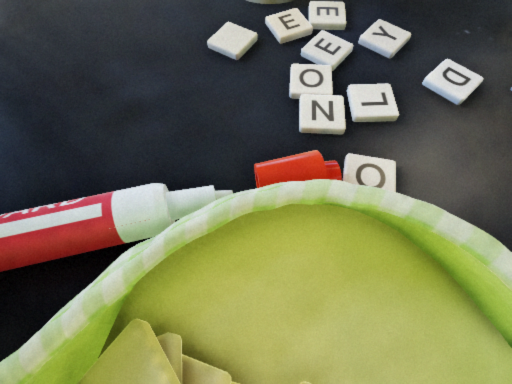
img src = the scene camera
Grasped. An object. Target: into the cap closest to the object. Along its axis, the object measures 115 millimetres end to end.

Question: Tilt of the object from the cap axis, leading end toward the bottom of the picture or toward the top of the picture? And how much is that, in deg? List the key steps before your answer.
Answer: Leading end at [232, 192]
50 mm back along its center line: [85, 224]
If it were straight, that would be at [88, 217]
The difference has a component of 6.4 px toward the bottom of the picture
At about 2.97 px/mm, that's 6.4 / 2.97 = 2.2 mm
Its rear end leans asin(2.2 / 50) = 3° that way, so its leading end points toward the top of the picture
Answer: Up, 3°
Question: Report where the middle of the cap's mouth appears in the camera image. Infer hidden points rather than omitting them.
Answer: [258, 186]
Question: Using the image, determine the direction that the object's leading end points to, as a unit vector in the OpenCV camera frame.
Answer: [0.97, -0.21, 0.13]
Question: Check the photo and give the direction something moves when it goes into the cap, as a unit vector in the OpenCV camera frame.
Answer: [0.98, -0.17, 0.06]
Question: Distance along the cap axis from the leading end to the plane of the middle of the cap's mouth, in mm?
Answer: 9.0 mm
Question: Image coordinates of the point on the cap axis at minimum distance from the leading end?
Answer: [232, 191]
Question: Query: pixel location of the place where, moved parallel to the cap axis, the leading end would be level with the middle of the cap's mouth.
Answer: [258, 188]
